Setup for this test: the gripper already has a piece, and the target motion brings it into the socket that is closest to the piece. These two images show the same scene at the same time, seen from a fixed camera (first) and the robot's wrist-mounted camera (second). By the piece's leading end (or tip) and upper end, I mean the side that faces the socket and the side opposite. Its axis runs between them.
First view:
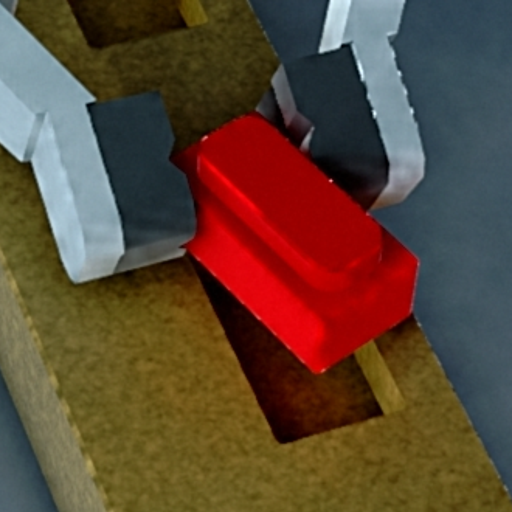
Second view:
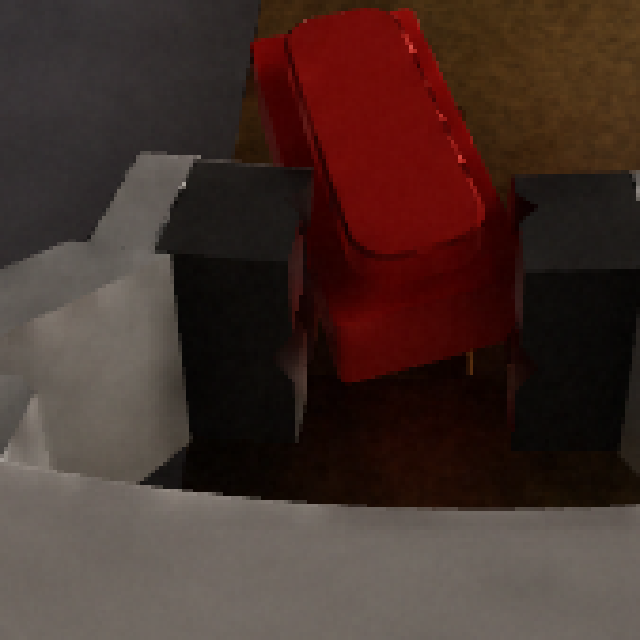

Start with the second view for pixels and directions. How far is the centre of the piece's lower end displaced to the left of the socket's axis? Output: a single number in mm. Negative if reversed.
-0.3
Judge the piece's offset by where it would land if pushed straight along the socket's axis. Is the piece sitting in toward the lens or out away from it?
in
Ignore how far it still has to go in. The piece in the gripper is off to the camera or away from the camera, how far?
To the camera, 3.9 mm.
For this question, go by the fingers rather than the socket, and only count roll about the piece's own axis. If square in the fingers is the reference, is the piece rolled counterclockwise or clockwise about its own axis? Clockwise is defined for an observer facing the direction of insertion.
Counterclockwise
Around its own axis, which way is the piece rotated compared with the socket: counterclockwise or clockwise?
Counterclockwise
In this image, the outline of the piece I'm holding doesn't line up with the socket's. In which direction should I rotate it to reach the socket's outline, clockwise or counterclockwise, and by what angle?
Clockwise, 19°.
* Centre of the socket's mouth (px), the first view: (294, 326)
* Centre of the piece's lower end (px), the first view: (283, 265)
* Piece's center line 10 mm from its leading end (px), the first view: (288, 213)
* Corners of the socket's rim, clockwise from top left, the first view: (184, 248), (309, 216), (407, 408), (278, 445)
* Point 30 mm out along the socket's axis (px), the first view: (312, 171)
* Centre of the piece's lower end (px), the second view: (381, 216)
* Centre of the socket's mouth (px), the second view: (378, 231)
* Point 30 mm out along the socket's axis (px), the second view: (368, 19)
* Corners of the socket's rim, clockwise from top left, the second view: (303, 104), (465, 107), (472, 378), (272, 373)
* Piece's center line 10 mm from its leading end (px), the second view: (377, 150)
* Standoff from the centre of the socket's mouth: 8.2 mm
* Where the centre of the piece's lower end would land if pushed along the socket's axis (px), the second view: (383, 263)
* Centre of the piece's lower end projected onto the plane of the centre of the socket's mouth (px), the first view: (278, 305)
